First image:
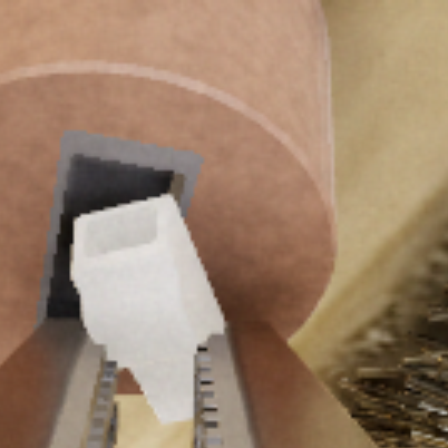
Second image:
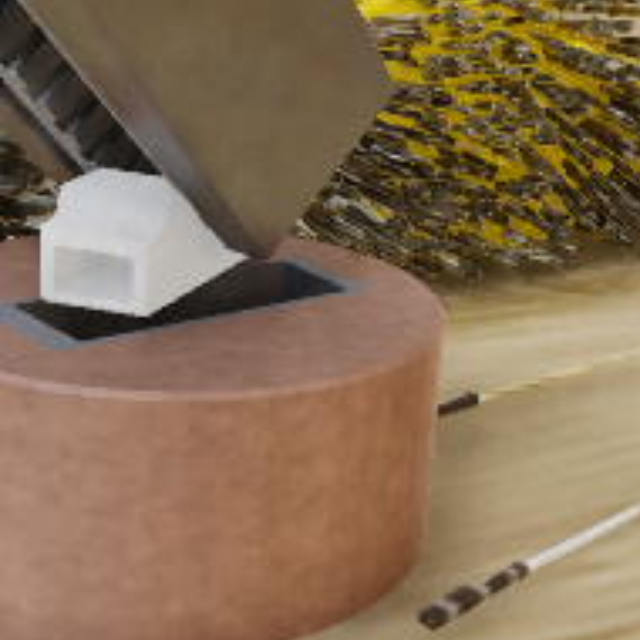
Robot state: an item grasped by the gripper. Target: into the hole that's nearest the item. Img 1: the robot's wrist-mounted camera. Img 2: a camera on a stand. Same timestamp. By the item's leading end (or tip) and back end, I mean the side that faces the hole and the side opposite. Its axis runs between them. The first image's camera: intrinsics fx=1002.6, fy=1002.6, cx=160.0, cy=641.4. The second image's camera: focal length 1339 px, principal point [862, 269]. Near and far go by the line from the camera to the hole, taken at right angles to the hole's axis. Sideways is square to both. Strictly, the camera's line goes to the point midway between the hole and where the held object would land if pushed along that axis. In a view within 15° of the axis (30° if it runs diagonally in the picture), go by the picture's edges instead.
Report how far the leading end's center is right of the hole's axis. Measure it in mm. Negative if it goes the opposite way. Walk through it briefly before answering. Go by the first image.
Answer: Leading end at [166, 295], hole at [106, 267]
Gap along the axis ≈ 0.6 mm
Pushed straight in, it lands at [166, 290]
Its miss has a component of 61.0 px right
Scale that way ≈ 9.65 px/mm
Offset = 61.0 / 9.65 = 6.3 mm
Answer: 6.3

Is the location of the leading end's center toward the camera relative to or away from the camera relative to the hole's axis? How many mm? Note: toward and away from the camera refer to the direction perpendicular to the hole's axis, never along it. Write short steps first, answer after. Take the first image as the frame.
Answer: The first image: leading end at [166, 295], hole at [106, 267]
The second image: leading end at [170, 268], hole at [192, 296]
Let g be the gap along the axis, d the offset away from the first image's camera, and s the offset to the right in the first image
s ≈ 6.3 mm
In the first image it looks 2.2 mm out along the axis: 0.76 g + 0.65 d - 0.02 s = 2.2
In the second image it looks -2.0 mm across the axis (right is positive): 0.74 d - 0.68 s = -2.0
Solving: g = 0.4 mm, d = 3.1 mm
Answer: away, 3.1 mm

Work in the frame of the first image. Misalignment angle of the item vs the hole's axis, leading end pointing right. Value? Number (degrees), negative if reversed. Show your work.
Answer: Leading end at [166, 295]
10 mm back along its center line: [164, 375]
If it were straight, that would be at [163, 376]
The difference has a component of 1.0 px right
At about 9.84 px/mm, that's 1.0 / 9.84 = 0.1 mm
Its back end leans asin(0.1 / 10) = 1° that way, so its leading end points left
Answer: -1

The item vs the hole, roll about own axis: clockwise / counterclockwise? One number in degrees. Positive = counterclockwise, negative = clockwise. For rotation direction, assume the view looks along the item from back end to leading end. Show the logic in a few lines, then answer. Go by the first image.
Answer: Across its leading end, its midline runs from [122, 304] to [211, 285]
Matched to the hole, that would run from [119, 288] to [211, 302]
So it's rolled about 30° counterclockwise
Answer: 30

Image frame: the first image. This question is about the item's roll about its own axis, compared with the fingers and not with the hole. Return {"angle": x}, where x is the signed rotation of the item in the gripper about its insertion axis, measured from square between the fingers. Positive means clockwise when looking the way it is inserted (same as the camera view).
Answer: {"angle": -19}

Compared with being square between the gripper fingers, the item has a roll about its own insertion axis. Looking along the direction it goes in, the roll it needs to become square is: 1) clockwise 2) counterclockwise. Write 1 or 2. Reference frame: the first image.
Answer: 1
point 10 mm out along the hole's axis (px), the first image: [101, 349]
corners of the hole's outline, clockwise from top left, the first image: [71, 153], [187, 174], [133, 355], [41, 341]
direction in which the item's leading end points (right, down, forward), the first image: [0.02, -0.93, 0.35]
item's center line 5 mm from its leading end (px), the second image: [171, 219]
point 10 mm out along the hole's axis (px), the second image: [196, 196]
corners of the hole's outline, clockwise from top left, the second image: [11, 305], [283, 260], [349, 289], [79, 342]
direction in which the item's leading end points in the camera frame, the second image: [-0.16, 0.95, 0.28]
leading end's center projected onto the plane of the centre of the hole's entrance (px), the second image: [170, 273]
